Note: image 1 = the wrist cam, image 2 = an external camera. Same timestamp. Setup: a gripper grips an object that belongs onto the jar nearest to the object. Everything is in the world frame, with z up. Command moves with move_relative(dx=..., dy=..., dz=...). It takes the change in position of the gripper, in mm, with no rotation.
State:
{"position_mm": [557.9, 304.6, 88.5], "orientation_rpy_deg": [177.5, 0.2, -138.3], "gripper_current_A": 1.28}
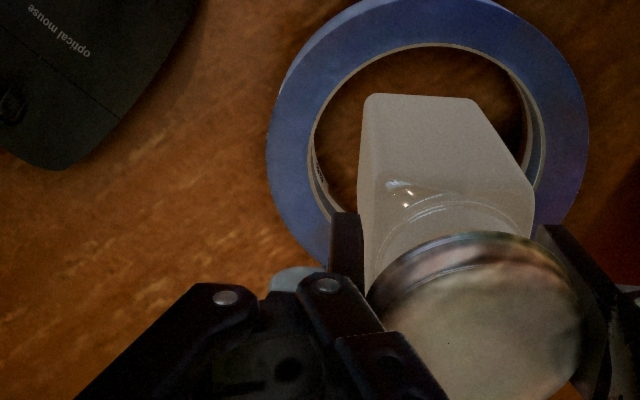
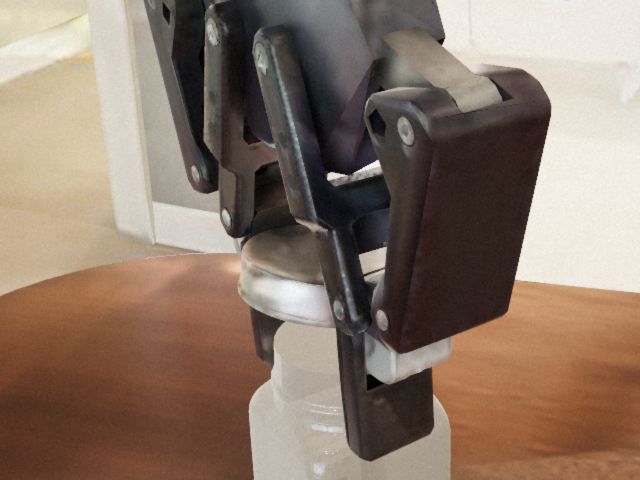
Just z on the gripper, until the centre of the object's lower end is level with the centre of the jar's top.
move_relative(dx=0.0, dy=0.0, dz=-15.0)
